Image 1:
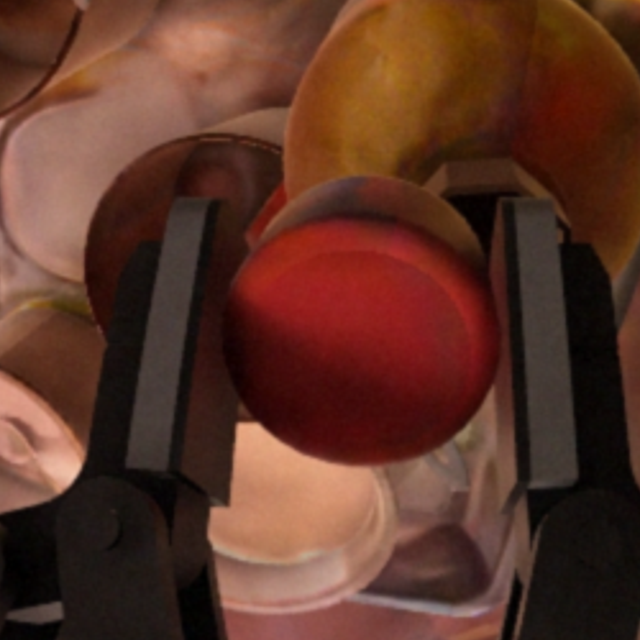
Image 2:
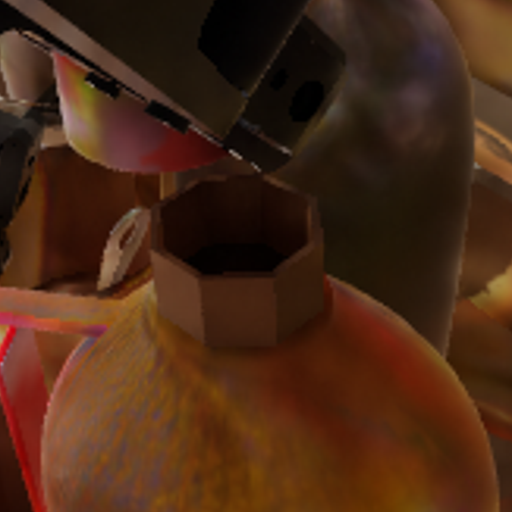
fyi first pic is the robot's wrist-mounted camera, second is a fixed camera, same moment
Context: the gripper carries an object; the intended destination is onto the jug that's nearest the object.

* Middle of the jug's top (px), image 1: (487, 266)
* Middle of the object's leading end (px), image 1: (369, 290)
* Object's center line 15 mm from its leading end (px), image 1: (362, 333)
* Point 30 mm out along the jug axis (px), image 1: (502, 353)
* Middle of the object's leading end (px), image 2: (163, 120)
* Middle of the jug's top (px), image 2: (232, 222)
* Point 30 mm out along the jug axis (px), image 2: (222, 73)
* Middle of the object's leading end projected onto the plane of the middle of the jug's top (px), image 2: (169, 176)
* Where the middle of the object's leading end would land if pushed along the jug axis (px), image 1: (376, 258)
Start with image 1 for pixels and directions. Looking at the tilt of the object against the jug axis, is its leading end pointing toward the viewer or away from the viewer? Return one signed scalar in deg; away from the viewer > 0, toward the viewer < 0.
2
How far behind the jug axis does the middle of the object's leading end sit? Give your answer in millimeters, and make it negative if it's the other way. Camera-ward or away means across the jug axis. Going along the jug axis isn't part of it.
-1.2
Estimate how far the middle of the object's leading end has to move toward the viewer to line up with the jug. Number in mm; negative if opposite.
-1.2
